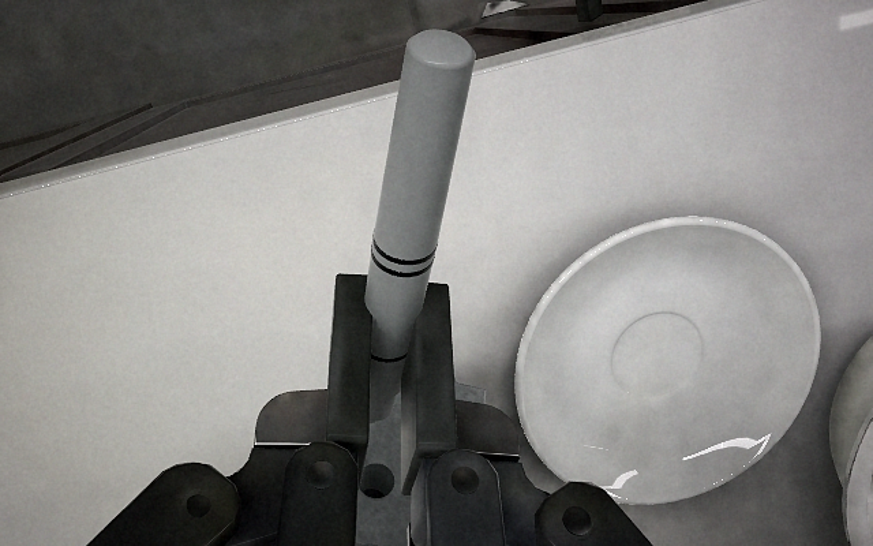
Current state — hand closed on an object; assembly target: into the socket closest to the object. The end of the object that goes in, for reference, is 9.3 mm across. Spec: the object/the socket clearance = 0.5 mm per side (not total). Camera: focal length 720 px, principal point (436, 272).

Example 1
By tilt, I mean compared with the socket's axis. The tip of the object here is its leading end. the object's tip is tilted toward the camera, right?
yes
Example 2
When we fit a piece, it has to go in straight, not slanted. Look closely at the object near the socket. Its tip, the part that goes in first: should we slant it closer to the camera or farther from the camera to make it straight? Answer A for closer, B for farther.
B
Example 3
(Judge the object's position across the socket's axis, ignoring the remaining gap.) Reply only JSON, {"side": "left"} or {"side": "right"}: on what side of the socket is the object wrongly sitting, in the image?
{"side": "left"}
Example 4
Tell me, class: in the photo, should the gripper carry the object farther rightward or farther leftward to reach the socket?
It should carry it farther rightward.
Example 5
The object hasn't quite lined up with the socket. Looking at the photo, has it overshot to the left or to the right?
It has overshot to the left.
